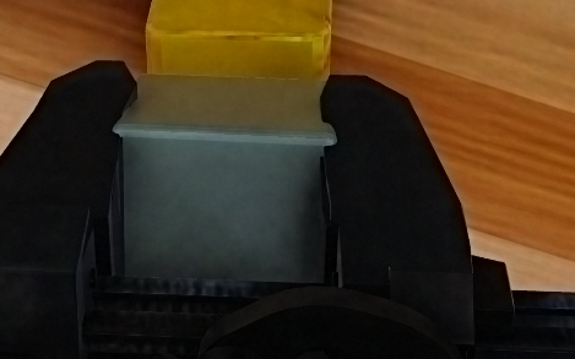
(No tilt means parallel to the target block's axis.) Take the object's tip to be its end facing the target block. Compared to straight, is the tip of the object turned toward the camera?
No
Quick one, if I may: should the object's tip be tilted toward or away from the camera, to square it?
Toward
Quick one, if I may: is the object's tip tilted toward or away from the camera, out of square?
Away
